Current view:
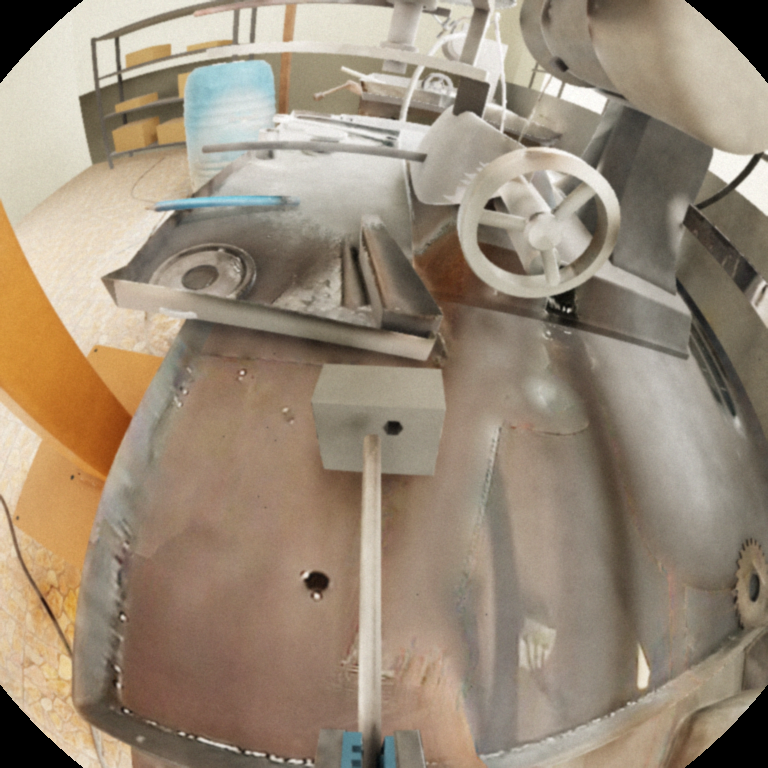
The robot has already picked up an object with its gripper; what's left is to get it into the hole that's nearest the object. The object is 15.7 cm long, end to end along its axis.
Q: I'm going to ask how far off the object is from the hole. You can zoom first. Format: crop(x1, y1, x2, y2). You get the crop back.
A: crop(300, 390, 450, 540)
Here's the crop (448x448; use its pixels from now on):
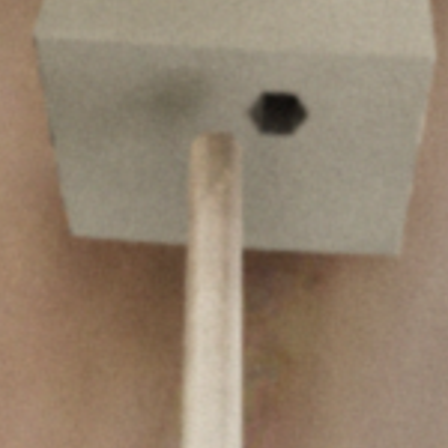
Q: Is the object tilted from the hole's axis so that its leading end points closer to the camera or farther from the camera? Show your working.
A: Leading end at (216, 144)
30 mm back along its center line: (212, 411)
If it were straight, that would be at (186, 387)
The difference has a component of 27.9 px farther from the camera
At about 4.98 px/mm, that's 27.9 / 4.98 = 5.6 mm
Its back end leans asin(5.6 / 30) = 11° that way, so its leading end points closer to the camera
Answer: closer
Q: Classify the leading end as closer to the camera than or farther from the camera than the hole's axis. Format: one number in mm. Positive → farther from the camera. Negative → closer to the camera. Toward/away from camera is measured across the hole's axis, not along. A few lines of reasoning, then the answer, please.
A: Leading end at (216, 144), hole at (277, 114)
Gap along the axis ≈ 8.6 mm
Pushed straight in, it lands at (223, 89)
Its miss has a component of 19.3 px closer to the camera
Scale that way ≈ 6.11 px/mm
Offset = 19.3 / 6.11 = 3.2 mm
Answer: -3.2
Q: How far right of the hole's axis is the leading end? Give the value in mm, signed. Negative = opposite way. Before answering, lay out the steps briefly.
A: Leading end at (216, 144), hole at (277, 114)
Gap along the axis ≈ 8.6 mm
Pushed straight in, it lands at (223, 89)
Its miss has a component of 56.6 px left
Scale that way ≈ 8.65 px/mm
Offset = 56.6 / 8.65 = 6.5 mm
Answer: -6.5
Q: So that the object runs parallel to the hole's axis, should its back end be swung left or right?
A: left
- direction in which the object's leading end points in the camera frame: [0.00, -0.75, 0.66]
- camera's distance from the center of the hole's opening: 11.8 cm
